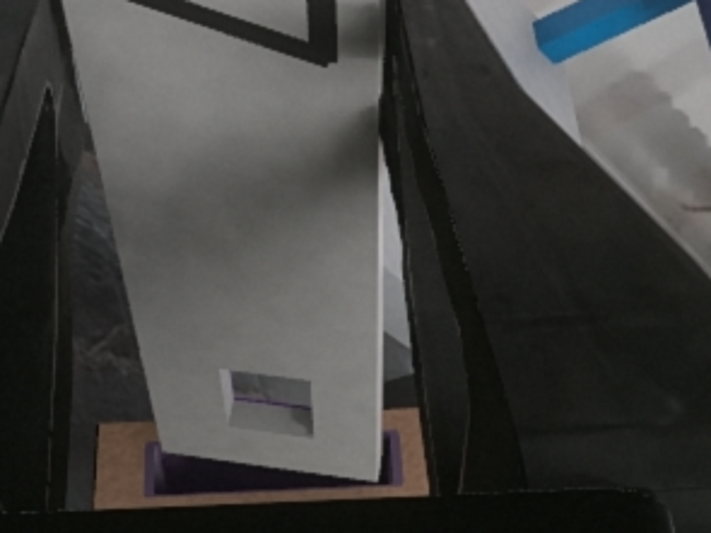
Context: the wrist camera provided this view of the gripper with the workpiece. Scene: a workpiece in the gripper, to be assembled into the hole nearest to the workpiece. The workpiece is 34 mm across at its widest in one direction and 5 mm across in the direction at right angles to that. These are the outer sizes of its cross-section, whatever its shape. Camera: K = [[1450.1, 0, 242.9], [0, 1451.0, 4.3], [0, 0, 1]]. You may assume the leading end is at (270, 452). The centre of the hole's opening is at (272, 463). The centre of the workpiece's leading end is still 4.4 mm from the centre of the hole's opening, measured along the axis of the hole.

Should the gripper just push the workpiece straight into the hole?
No. Twist the workpiece 11 deg anticlockwise, as seen from its tail end. Then slide it straight in.

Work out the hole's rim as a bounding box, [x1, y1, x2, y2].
[153, 432, 393, 495]

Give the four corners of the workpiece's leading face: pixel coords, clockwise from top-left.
(168, 423), (381, 452), (377, 482), (161, 452)

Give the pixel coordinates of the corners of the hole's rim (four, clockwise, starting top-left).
(154, 443), (389, 432), (393, 484), (153, 495)

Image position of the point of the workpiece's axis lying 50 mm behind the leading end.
(251, 273)

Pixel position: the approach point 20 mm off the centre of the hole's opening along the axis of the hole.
(263, 403)

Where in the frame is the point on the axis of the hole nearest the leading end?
(270, 451)

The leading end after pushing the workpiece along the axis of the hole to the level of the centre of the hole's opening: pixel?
(272, 464)
